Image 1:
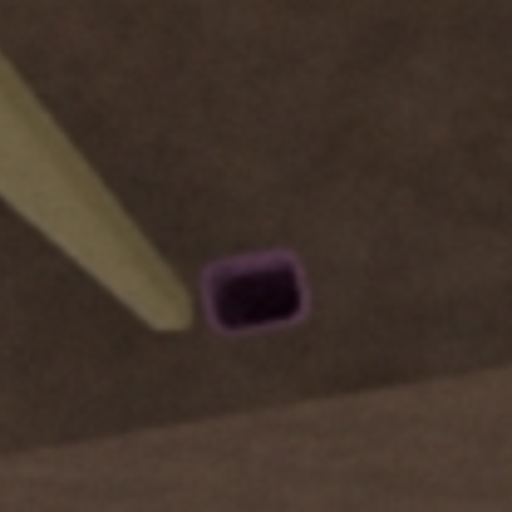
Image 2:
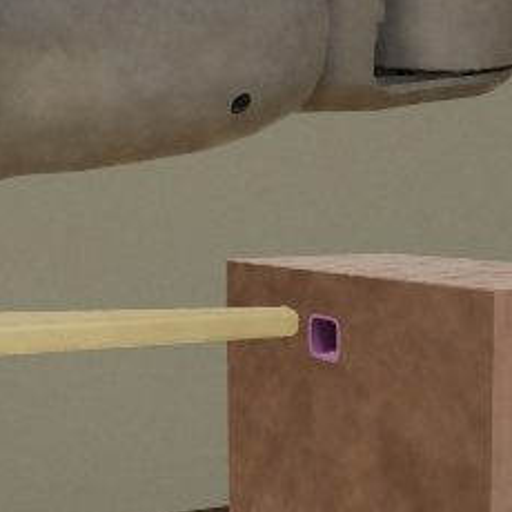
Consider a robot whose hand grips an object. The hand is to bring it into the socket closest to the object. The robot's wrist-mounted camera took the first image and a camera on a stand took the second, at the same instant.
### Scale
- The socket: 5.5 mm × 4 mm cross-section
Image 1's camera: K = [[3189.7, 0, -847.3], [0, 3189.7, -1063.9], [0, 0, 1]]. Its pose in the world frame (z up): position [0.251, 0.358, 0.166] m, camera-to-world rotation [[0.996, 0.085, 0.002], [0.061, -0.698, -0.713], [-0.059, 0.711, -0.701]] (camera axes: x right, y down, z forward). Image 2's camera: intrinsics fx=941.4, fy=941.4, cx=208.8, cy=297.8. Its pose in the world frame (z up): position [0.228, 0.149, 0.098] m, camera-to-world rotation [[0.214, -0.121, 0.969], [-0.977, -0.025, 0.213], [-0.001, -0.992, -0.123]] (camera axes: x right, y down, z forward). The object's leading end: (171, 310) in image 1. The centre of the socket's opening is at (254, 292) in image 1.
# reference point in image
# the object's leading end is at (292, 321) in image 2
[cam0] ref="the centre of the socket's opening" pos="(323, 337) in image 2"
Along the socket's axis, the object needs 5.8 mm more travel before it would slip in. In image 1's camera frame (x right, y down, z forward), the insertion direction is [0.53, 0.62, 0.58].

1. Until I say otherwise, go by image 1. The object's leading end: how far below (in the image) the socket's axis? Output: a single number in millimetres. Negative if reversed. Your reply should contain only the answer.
2.4
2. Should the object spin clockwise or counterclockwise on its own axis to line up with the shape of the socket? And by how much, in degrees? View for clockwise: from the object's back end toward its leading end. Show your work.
Across its leading end, its midline runs from (151, 311) to (192, 309)
Matched to the socket, that would run from (151, 314) to (192, 306)
So it's rolled about 7° clockwise
Answer: Counterclockwise, 7°
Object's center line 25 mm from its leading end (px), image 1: (25, 159)
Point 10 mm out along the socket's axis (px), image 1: (200, 231)
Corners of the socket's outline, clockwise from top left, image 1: (205, 268), (290, 251), (305, 316), (218, 332)
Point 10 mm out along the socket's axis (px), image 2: (239, 344)
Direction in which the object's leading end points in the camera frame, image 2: [0.92, -0.03, 0.39]
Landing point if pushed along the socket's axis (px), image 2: (342, 317)
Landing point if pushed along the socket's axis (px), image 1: (203, 344)
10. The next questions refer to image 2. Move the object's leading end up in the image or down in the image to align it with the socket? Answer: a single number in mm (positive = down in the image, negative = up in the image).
1.9
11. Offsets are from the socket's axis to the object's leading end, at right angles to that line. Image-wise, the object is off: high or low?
High
